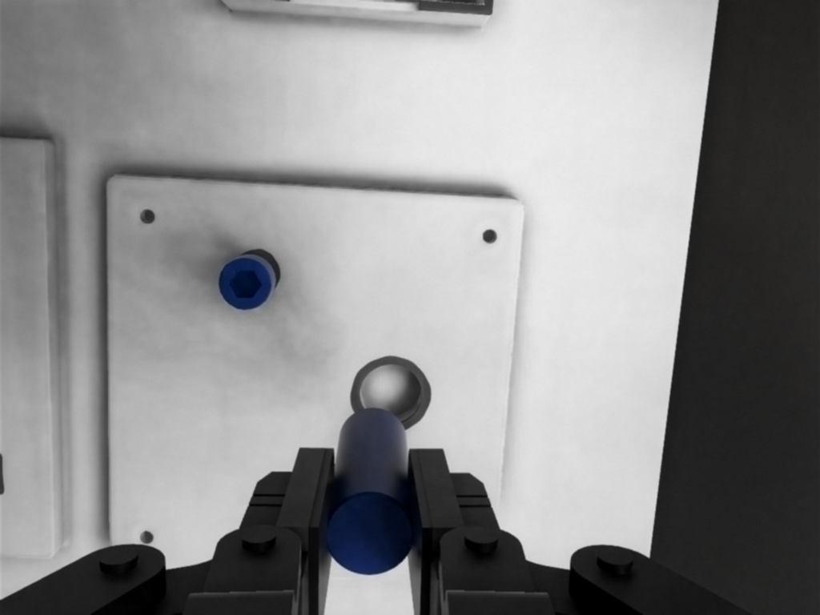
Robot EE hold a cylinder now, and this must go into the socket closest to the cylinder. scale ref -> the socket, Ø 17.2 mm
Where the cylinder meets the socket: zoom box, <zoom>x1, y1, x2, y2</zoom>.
<zoom>230, 315, 530, 615</zoom>
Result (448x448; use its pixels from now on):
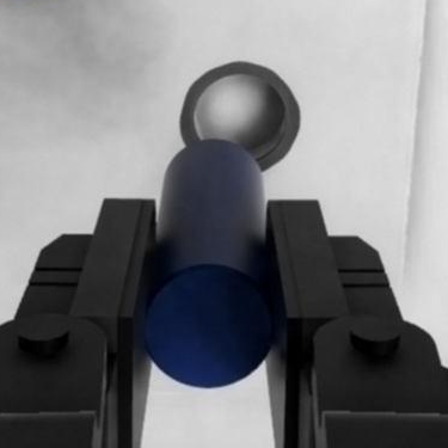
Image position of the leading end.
[213, 185]
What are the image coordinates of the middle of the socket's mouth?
[240, 119]
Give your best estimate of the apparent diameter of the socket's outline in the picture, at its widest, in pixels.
93 px
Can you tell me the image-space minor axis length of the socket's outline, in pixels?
88 px
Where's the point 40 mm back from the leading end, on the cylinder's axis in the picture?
[209, 295]
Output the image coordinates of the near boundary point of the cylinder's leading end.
[214, 137]
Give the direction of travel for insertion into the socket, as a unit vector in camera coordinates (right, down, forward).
[-0.03, -0.18, 0.98]
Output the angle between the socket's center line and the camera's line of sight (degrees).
17°
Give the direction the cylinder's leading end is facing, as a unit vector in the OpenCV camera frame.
[-0.03, -0.19, 0.98]
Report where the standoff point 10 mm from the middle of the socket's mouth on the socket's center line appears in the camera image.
[240, 135]
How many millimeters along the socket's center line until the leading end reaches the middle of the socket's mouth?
27 mm
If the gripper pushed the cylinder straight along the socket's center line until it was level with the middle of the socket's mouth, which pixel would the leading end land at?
[215, 135]
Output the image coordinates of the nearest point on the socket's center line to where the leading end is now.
[241, 168]
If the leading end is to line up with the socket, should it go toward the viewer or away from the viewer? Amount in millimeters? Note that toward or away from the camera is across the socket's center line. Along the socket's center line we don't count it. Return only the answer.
toward, 3 mm
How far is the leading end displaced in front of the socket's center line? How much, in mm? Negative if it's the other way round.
-3
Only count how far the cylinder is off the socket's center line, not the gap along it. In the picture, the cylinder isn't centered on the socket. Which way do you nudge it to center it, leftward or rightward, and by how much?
Rightward, 4 mm
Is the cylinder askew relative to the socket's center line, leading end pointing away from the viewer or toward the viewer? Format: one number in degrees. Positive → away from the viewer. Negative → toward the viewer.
0
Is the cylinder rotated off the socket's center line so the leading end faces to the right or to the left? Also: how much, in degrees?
0°
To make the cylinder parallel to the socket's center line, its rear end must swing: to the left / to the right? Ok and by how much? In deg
0°
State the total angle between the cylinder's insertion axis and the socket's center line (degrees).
0°
